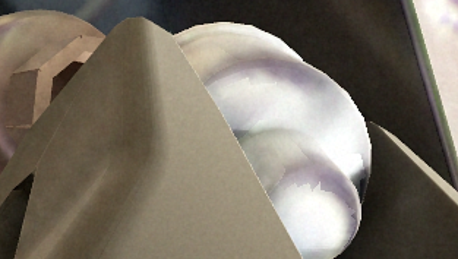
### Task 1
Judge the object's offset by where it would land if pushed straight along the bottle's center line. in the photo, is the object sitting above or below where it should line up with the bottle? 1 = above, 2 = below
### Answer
2
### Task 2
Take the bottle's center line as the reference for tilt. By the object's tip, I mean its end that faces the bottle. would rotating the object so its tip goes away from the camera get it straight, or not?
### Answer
no
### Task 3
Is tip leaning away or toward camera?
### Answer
away
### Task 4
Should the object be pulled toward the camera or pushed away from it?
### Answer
pulled
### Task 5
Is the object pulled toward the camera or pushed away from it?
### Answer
pushed
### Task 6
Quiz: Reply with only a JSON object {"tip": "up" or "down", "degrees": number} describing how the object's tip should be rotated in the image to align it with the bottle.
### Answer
{"tip": "down", "degrees": 14.0}
